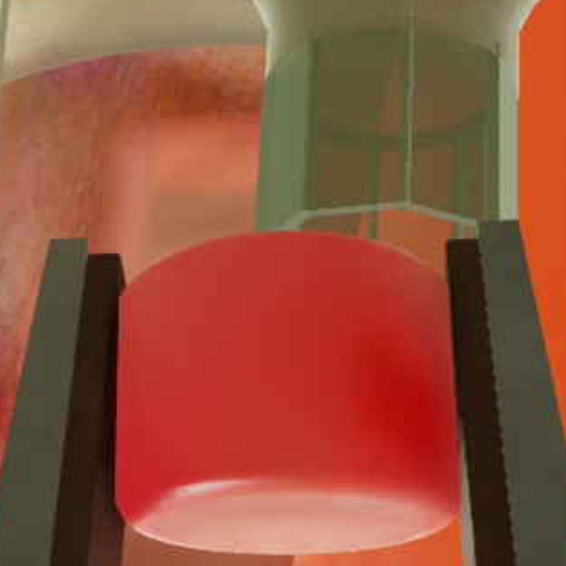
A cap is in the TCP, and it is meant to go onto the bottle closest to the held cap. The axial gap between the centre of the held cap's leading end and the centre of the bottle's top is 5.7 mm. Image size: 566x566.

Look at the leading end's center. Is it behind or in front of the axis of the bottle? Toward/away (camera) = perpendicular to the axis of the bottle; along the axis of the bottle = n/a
In front
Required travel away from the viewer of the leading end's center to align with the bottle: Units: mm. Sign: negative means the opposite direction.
4.9
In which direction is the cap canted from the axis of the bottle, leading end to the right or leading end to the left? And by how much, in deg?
4° left
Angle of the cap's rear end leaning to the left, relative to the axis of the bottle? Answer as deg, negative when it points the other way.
-4
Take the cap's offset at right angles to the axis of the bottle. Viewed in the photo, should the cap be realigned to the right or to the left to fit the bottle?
Right
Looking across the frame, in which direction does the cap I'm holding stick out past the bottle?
To the left.
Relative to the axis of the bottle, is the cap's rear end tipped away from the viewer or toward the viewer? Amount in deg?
0°
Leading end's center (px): (284, 288)
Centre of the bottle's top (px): (385, 257)
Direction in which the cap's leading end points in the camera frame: [0.01, -0.93, 0.37]
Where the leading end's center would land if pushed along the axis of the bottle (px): (287, 233)
